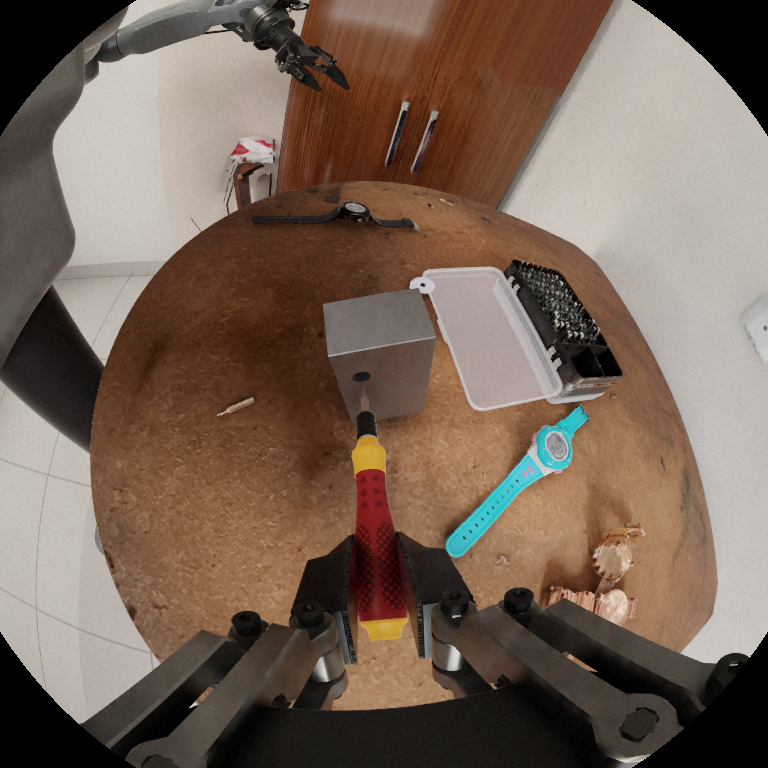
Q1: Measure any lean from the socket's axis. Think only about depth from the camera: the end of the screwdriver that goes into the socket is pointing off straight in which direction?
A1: Away from the camera

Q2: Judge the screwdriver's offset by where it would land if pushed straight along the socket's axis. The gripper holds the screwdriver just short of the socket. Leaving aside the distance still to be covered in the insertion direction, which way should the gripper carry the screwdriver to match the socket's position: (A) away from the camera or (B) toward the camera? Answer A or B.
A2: B

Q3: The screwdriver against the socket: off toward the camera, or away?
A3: away

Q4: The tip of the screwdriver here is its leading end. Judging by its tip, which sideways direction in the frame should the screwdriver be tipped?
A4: Left

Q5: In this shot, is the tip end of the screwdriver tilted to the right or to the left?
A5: It's tilted to the right.
